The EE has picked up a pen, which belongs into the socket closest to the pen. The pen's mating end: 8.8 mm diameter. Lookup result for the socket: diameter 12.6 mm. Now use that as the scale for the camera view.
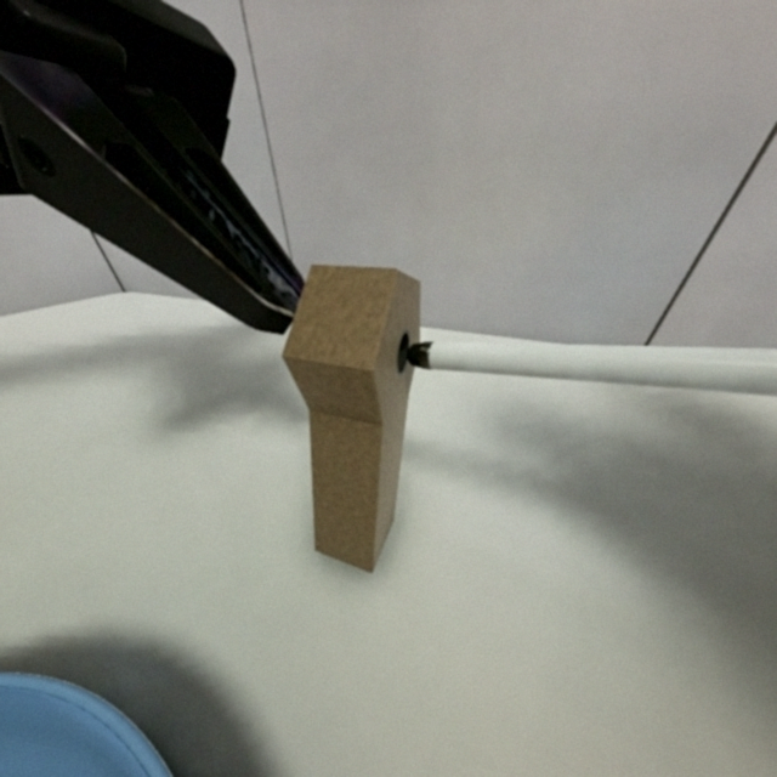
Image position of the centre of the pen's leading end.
(407, 354)

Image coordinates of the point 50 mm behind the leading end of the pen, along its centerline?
(603, 364)

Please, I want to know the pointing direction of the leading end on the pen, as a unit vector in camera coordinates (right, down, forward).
[-0.86, -0.11, 0.50]

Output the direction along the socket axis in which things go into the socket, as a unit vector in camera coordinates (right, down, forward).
[-0.94, -0.17, 0.28]

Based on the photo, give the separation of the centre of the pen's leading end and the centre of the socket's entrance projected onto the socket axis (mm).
0.4 mm

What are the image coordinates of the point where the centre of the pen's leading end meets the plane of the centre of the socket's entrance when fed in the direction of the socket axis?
(406, 354)

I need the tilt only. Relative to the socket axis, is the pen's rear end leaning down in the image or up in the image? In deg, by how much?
Up, 5°

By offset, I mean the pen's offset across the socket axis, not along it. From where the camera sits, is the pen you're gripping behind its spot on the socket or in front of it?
Behind

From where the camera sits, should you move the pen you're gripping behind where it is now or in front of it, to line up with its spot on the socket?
In front

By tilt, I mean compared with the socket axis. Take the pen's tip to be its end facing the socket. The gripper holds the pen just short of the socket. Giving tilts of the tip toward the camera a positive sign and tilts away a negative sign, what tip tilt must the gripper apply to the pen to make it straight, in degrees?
+13°

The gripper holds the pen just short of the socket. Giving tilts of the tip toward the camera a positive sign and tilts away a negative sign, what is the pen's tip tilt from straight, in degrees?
-13°

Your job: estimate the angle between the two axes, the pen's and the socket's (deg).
14°
